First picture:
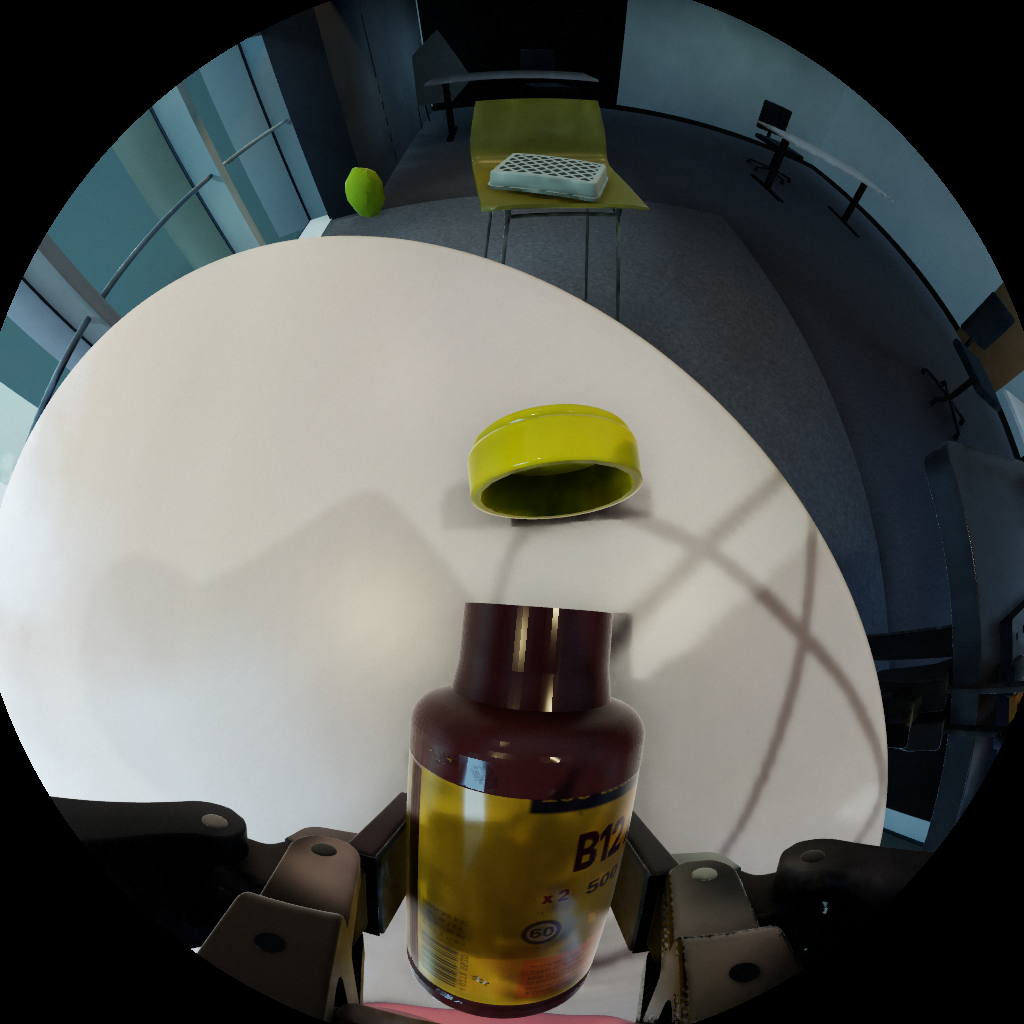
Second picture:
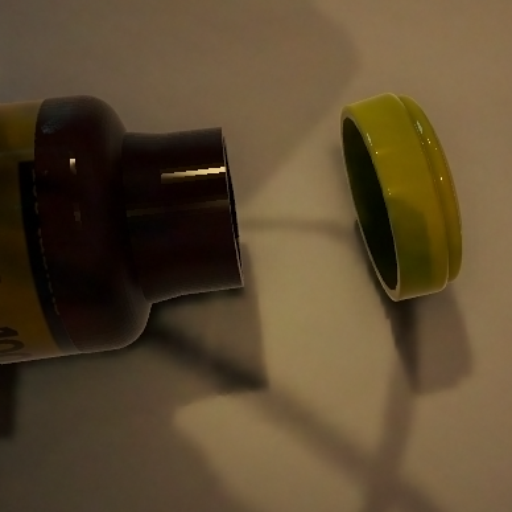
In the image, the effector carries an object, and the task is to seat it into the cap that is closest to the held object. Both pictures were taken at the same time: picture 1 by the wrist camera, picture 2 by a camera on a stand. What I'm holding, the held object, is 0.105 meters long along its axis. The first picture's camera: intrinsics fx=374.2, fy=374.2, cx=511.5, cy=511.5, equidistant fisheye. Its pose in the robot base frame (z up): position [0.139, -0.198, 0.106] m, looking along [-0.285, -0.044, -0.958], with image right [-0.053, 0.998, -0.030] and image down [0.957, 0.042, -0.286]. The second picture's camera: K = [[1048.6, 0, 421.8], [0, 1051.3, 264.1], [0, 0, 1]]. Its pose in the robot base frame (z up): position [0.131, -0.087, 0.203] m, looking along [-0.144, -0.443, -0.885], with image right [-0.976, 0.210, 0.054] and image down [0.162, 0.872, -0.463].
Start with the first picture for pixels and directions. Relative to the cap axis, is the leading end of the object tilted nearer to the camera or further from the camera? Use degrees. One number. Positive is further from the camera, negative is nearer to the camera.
1
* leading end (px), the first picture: [538, 610]
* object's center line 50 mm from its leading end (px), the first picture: [517, 822]
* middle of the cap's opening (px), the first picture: [557, 495]
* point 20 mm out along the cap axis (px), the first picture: [566, 582]
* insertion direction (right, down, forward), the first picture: [-0.07, -0.96, 0.29]
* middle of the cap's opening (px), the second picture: [368, 204]
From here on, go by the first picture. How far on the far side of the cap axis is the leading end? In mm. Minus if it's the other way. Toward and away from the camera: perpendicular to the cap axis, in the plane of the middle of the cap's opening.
-1.9
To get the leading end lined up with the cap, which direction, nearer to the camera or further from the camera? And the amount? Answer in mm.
further, 1.9 mm
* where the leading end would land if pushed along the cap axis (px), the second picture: [358, 173]
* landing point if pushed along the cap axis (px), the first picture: [528, 495]
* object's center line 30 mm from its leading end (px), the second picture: [74, 226]
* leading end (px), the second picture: [232, 206]
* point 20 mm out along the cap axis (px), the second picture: [270, 231]
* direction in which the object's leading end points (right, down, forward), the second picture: [0.98, -0.13, 0.13]
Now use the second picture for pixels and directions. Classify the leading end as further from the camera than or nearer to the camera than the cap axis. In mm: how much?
further, 2.2 mm
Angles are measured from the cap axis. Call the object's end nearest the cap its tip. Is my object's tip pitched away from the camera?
No.
